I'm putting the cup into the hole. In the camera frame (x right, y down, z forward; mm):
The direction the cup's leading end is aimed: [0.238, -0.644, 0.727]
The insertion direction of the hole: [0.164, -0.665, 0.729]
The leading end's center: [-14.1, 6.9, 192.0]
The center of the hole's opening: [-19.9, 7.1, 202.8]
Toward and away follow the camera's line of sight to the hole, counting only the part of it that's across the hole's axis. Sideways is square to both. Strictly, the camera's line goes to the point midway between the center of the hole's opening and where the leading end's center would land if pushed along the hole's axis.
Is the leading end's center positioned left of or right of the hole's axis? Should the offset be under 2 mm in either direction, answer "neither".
right
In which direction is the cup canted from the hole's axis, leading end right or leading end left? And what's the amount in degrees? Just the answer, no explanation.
right, 4 degrees
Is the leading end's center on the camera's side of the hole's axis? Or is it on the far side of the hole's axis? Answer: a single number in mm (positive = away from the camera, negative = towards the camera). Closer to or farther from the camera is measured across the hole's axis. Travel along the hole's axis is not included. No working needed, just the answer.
-9
